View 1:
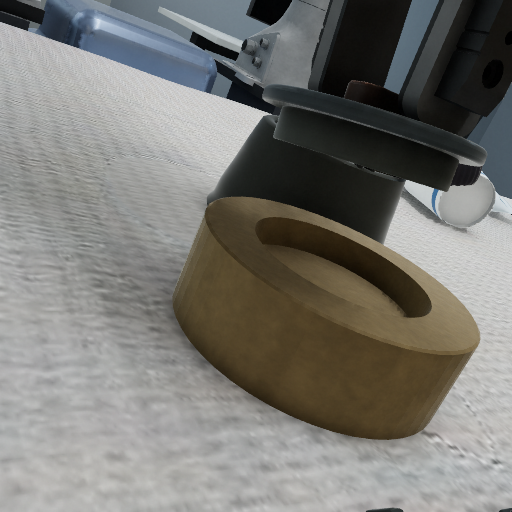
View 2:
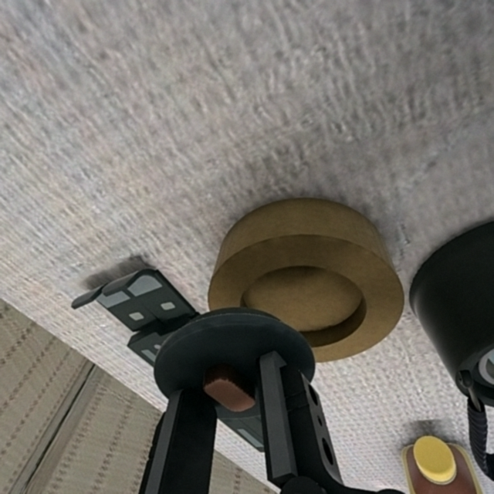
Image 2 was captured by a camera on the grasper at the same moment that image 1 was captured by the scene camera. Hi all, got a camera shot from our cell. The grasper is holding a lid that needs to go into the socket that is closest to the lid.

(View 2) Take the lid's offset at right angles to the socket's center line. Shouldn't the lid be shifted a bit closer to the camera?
No
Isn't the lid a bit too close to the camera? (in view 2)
Yes
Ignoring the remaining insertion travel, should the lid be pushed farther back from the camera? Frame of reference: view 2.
Yes.
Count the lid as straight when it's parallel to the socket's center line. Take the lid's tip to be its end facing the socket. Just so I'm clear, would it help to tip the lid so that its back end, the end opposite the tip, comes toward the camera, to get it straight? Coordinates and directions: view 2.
No
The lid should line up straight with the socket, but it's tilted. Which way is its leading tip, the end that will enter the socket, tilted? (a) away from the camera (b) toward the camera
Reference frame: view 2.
a
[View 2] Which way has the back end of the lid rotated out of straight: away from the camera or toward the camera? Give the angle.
Toward the camera, 5°
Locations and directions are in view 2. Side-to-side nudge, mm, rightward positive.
29.5 mm
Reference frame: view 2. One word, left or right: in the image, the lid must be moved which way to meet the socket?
right
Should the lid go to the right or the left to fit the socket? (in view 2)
It should go to the right.
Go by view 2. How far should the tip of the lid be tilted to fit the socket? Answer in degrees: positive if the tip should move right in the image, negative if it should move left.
+9°
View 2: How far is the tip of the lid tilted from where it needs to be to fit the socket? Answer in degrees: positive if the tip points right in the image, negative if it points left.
-9°
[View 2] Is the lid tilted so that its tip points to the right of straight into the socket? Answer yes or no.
no
